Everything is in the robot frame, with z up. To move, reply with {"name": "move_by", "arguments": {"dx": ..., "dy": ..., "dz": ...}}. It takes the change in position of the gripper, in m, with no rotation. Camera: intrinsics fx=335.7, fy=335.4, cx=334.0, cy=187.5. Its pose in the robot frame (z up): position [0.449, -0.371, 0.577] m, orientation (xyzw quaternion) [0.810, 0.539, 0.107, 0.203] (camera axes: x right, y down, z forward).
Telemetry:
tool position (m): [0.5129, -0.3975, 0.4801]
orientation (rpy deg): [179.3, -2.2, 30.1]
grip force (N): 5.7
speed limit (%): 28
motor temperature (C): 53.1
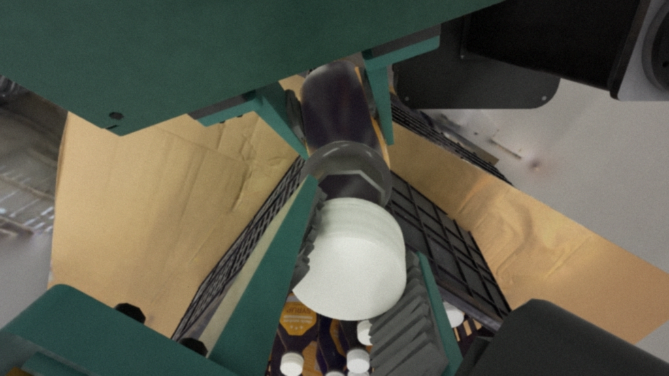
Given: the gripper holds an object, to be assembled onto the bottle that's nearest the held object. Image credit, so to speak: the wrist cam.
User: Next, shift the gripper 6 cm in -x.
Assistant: {"name": "move_by", "arguments": {"dx": -0.0600, "dy": 0.0000, "dz": 0.0000}}

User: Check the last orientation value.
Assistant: [179.3, -2.2, 30.1]
